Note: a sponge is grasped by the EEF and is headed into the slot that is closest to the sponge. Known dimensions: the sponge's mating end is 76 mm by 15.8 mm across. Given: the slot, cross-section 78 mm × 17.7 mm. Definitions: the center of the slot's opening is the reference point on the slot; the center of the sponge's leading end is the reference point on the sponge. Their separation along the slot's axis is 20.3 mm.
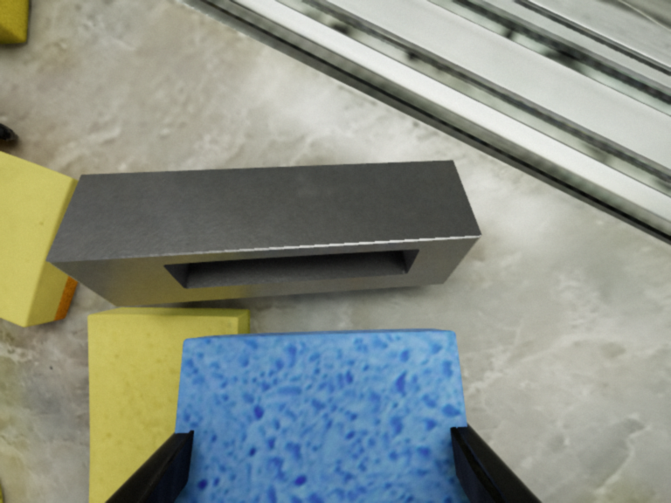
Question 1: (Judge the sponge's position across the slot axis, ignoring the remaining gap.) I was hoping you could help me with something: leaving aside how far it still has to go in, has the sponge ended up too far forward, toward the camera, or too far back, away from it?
back
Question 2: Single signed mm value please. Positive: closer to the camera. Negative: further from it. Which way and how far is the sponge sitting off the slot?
-1.5
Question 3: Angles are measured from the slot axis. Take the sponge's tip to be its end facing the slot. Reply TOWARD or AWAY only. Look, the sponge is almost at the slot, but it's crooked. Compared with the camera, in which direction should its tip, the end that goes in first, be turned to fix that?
AWAY
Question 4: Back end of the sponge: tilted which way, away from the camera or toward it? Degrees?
Away from the camera, 16°
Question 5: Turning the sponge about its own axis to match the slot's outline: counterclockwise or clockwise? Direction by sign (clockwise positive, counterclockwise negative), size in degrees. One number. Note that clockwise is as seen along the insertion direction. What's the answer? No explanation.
1
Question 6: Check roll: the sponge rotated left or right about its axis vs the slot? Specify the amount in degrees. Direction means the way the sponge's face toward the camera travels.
1 degree left
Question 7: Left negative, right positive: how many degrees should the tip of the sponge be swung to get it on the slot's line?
-2°
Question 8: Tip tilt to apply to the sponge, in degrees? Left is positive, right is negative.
+2°
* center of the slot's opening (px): (297, 269)
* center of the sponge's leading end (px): (321, 330)
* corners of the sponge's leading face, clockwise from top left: (182, 334), (455, 326), (436, 327), (203, 334)
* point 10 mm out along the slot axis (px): (297, 298)
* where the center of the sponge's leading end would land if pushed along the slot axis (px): (317, 270)
